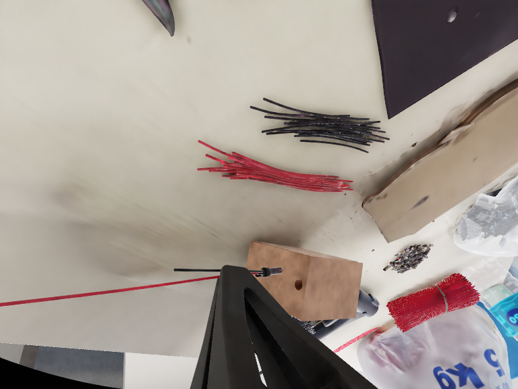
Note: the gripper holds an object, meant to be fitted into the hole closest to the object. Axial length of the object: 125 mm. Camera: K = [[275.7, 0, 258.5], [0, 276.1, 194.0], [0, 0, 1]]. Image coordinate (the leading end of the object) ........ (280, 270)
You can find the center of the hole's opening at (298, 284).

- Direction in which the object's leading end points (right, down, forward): [0.72, 0.11, 0.68]

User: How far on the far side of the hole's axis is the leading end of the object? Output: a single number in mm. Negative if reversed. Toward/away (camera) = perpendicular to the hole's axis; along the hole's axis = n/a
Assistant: 1
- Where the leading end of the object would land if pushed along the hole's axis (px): (298, 271)

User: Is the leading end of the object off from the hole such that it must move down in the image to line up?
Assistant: Yes

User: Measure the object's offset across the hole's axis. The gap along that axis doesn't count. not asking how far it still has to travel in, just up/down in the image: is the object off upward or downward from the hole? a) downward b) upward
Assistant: b

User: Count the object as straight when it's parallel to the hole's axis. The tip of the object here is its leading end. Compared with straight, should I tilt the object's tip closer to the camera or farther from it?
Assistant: Closer to the camera.
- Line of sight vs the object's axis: 42°
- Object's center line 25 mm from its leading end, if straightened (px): (246, 267)
